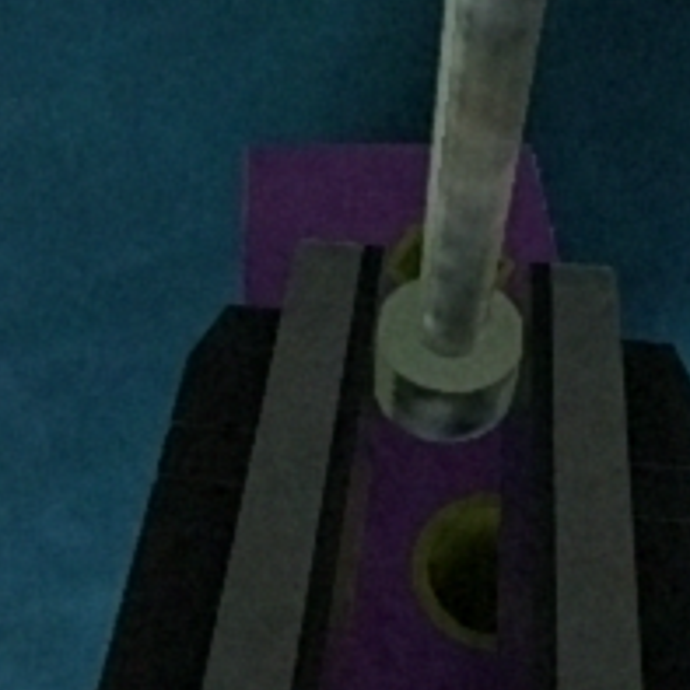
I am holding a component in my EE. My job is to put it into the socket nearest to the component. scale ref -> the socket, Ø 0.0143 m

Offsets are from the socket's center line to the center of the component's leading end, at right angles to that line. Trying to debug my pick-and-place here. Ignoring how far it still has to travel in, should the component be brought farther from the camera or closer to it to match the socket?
Closer
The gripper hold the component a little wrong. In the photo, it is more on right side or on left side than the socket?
Left side
